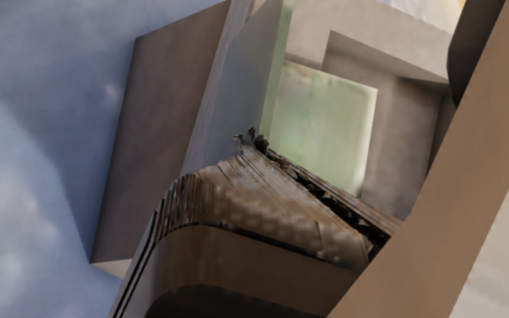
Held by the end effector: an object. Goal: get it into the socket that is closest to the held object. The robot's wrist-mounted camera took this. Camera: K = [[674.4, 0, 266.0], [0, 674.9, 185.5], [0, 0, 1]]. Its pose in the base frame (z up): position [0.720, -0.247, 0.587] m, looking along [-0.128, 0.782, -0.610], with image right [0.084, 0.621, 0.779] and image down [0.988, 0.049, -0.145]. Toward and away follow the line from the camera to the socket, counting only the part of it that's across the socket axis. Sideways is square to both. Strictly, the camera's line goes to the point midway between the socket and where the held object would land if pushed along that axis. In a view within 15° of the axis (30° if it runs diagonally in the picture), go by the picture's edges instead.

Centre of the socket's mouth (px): [382, 132]
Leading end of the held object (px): [288, 149]
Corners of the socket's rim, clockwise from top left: [330, 29], [462, 85], [433, 235], [291, 186]
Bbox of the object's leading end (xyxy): [191, 45, 373, 252]
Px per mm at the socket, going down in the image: 3.6
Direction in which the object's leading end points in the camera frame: [-0.34, 0.13, 0.93]
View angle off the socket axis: 32.3 degrees
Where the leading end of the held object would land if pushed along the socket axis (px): [286, 150]
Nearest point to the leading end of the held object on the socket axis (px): [384, 131]
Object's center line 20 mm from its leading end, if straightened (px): [320, 132]

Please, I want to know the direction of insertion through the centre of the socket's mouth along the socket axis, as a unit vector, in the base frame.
[0.00, 0.53, -0.85]

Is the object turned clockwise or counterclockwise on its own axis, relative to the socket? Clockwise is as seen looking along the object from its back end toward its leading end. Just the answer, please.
Counterclockwise

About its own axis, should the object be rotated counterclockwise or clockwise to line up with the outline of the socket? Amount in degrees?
Clockwise, 4.7 degrees

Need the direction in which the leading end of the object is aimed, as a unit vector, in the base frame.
[-0.02, 0.52, -0.85]

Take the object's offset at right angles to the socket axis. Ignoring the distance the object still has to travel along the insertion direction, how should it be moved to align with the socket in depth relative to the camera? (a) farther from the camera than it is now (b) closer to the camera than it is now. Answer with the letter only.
a

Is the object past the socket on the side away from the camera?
No

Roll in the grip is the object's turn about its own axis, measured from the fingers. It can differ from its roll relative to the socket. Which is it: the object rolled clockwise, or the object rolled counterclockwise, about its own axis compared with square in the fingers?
Counterclockwise

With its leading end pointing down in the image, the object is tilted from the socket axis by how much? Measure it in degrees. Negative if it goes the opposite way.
-1.0

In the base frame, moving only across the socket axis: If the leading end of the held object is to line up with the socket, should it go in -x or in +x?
-x
